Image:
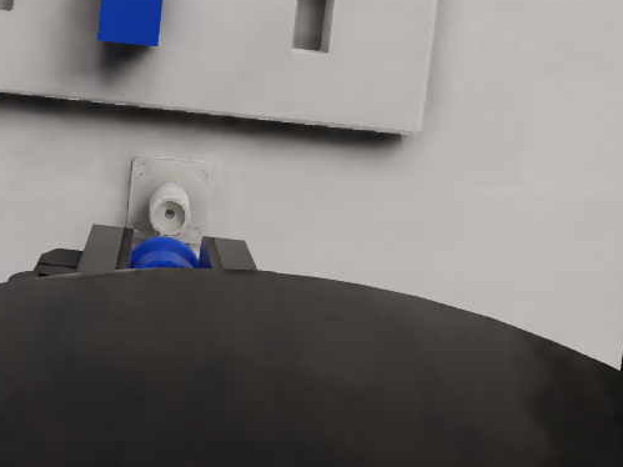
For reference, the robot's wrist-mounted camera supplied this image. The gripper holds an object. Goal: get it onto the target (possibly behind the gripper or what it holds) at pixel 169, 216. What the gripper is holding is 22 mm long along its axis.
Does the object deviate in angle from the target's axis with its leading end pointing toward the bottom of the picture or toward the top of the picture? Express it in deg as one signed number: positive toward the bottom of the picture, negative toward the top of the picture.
0
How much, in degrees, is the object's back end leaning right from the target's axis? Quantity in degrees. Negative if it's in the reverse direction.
0
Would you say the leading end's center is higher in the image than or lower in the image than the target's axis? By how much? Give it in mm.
Lower, 2.8 mm
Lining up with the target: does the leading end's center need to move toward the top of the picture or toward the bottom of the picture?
Up
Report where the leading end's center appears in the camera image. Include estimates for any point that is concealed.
(161, 275)
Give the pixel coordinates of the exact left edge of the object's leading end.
(121, 275)
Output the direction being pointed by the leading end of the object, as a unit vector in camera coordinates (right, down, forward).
[0.03, -0.06, 1.00]
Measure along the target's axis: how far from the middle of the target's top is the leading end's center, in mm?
Unclear from nearly end-on: roughly 27 to 49 mm. A side view would help.
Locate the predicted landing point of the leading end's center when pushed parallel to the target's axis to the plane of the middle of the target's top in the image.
(162, 230)
